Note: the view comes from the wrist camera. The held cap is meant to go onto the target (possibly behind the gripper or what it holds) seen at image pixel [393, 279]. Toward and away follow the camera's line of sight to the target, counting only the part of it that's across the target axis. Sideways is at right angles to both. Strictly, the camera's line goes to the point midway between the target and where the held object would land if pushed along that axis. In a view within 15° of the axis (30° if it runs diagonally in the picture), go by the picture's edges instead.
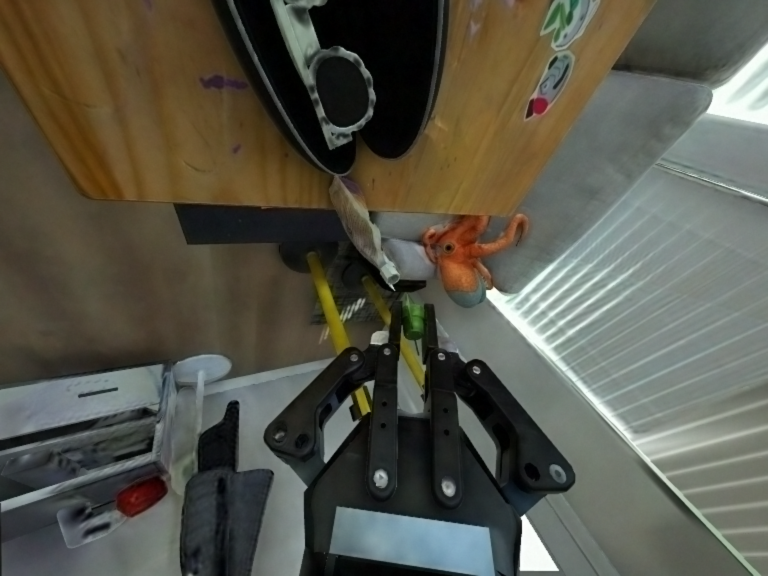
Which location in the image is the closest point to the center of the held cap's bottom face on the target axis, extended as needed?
(412, 308)
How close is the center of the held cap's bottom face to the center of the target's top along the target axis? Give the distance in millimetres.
30 mm
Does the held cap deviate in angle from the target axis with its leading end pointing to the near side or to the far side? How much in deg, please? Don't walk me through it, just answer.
far side, 11°
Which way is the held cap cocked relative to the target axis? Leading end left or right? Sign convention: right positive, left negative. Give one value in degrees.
+23
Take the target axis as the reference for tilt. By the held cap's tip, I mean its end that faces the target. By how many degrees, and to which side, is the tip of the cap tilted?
23° to the right
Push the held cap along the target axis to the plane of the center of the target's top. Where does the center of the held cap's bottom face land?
(393, 282)
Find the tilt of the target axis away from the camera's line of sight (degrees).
53°
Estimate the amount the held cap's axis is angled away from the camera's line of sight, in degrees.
55°
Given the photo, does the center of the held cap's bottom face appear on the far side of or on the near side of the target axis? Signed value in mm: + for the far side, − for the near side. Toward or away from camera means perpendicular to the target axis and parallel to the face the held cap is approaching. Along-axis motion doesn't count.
+4
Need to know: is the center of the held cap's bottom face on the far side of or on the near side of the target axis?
far side
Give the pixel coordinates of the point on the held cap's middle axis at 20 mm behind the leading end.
(414, 336)
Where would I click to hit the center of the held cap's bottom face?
(412, 311)
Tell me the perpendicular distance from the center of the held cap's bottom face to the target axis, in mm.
4 mm
